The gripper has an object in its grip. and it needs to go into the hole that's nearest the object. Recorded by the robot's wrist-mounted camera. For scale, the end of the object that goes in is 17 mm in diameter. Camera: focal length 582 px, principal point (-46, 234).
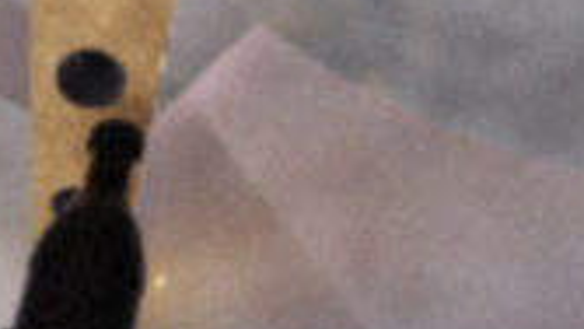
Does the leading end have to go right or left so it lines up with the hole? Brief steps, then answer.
Leading end at (117, 134), hole at (89, 80)
Gap along the axis ≈ 13.0 mm
Pushed straight in, it lands at (124, 108)
Its miss has a component of 42.1 px right
Scale that way ≈ 3.22 px/mm
Offset = 42.1 / 3.22 = 13.1 mm
Answer: Left

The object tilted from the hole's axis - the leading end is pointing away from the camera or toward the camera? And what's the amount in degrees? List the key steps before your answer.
If it were straight, the object would be seen about 40° from end-on
It's seen about 54° from end-on
Its back end leans 54 - 40 = 14° away from the camera, so its leading end points toward the camera
Answer: Toward, 14°

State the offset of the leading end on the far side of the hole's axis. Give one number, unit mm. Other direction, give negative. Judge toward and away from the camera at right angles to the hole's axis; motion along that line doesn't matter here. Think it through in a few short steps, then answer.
Leading end at (117, 134), hole at (89, 80)
Gap along the axis ≈ 13.0 mm
Pushed straight in, it lands at (124, 108)
Its miss has a component of 18.8 px away from the camera
Scale that way ≈ 2.66 px/mm
Offset = 18.8 / 2.66 = 7.1 mm
Answer: 7.1
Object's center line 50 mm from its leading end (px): (83, 283)
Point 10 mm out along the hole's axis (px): (82, 99)
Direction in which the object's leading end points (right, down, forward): [0.29, -0.88, 0.38]
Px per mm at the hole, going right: 3.2
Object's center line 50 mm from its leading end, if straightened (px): (83, 258)
